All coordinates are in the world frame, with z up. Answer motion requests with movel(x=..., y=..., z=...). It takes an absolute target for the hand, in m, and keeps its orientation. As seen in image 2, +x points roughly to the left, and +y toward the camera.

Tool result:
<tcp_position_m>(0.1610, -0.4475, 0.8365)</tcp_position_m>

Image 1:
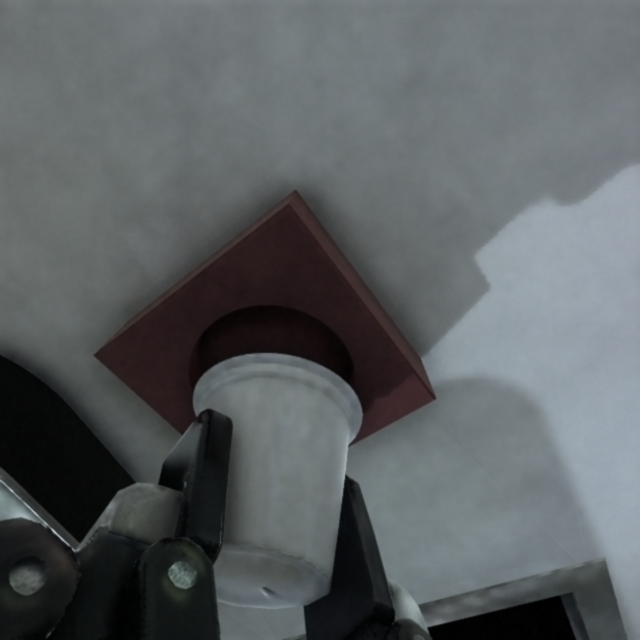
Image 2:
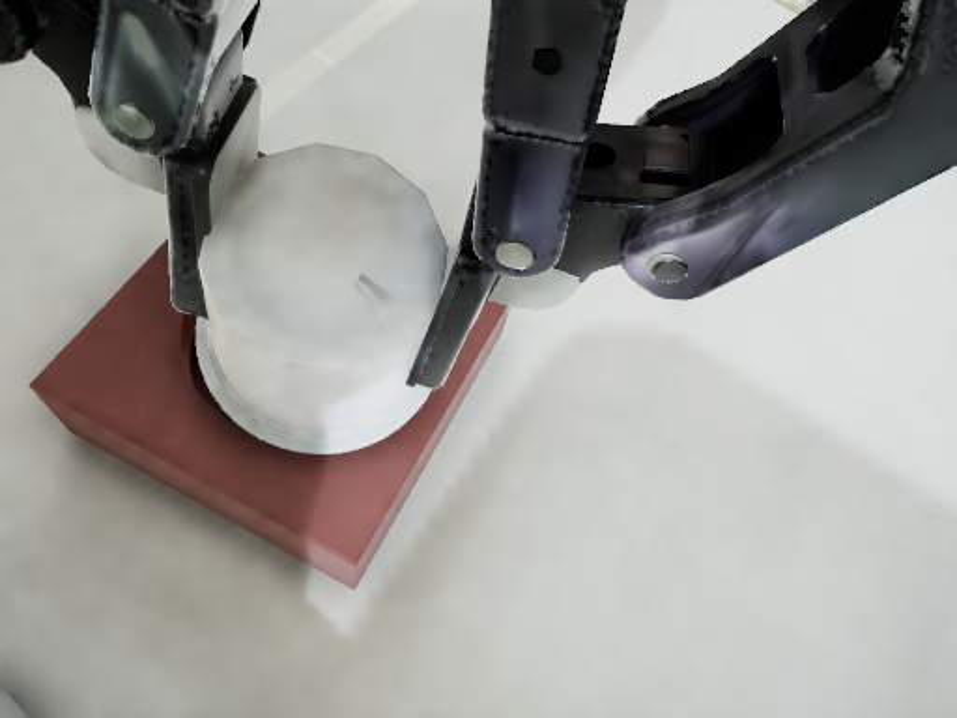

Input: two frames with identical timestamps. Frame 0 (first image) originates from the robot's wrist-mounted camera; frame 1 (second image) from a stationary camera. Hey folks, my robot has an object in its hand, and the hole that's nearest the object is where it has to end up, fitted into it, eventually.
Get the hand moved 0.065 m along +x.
movel(x=0.2260, y=-0.4475, z=0.8365)
